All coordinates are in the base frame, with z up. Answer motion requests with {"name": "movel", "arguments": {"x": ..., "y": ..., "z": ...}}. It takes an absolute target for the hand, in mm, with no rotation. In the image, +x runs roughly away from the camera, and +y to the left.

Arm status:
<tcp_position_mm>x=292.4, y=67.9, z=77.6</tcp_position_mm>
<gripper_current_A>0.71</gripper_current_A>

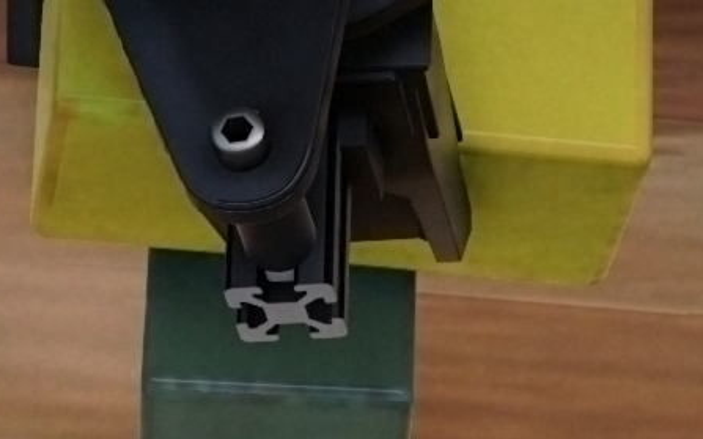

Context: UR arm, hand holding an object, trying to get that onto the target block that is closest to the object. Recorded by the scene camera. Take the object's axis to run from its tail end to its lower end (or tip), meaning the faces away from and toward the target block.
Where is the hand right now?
x=292.4, y=67.9, z=77.6
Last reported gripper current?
0.71 A
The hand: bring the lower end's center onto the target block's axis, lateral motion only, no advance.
{"name": "movel", "arguments": {"x": 277.8, "y": 69.5, "z": 77.6}}
